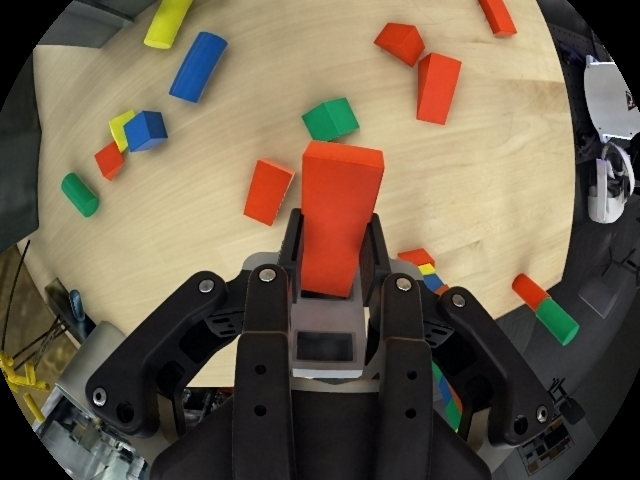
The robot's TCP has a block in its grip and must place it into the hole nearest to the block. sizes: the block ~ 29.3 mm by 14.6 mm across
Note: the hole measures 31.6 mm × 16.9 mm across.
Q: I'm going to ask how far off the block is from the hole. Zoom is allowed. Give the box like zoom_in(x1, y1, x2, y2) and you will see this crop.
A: zoom_in(250, 120, 440, 310)
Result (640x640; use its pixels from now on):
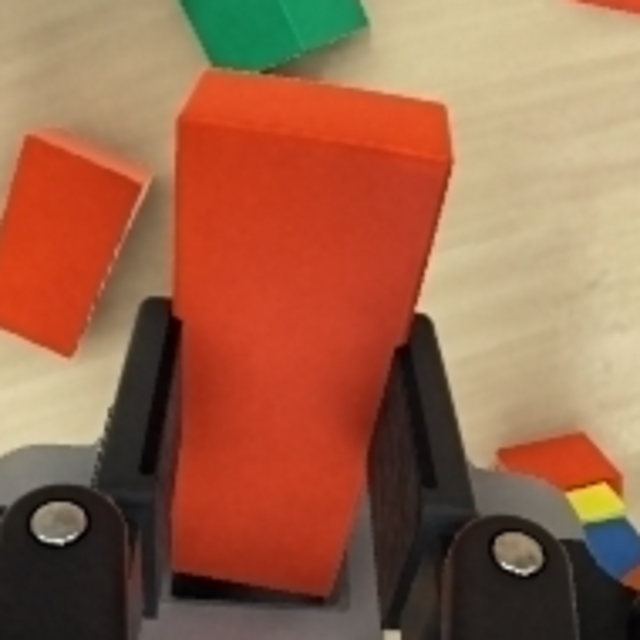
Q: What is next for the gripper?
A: Twist the block 8 deg anticlockwise, as seen from its tail end. Then slide it straight in.
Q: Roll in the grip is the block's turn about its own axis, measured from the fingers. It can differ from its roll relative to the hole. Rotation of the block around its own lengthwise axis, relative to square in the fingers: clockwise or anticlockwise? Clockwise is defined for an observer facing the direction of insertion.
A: clockwise
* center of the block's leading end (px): (256, 553)
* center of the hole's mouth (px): (255, 563)
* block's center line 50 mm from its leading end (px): (285, 358)
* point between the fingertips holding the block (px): (281, 356)
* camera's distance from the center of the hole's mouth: 15.3 cm
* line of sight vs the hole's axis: 31 deg
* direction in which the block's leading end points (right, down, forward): [-0.06, 0.68, 0.73]
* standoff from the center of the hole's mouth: 3.4 mm
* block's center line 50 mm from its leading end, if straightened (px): (290, 366)
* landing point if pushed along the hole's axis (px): (254, 562)
